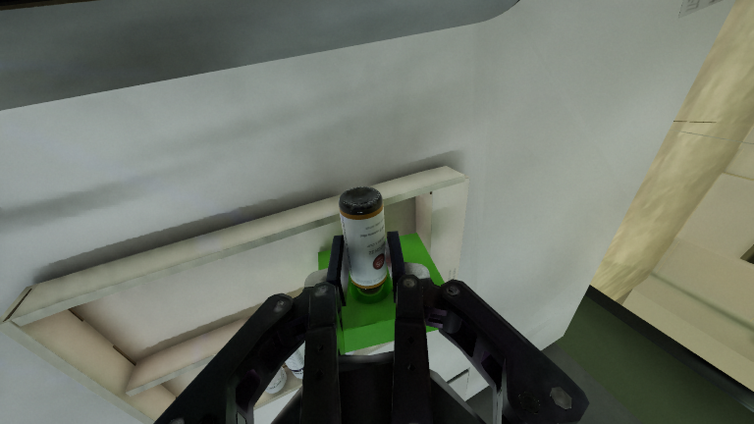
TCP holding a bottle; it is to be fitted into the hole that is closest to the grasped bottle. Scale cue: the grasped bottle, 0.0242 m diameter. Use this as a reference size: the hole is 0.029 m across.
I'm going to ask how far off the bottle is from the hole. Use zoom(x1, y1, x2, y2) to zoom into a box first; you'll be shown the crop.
zoom(270, 170, 450, 350)
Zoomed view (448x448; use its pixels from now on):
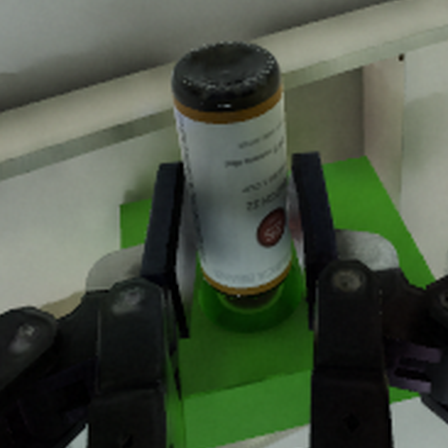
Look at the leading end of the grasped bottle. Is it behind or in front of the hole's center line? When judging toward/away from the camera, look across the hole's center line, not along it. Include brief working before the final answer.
Leading end at (249, 286), hole at (250, 289)
Gap along the axis ≈ 4.3 mm
Pushed straight in, it lands at (251, 296)
Its miss has a component of 7.1 px toward the viewer
Scale that way ≈ 2.84 px/mm
Offset = 7.1 / 2.84 = 2.5 mm
Answer: In front
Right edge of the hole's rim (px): (301, 281)
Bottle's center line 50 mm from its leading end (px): (233, 140)
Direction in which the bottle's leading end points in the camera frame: [0.06, 0.83, 0.55]
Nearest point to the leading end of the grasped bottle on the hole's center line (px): (249, 279)
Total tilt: 1°
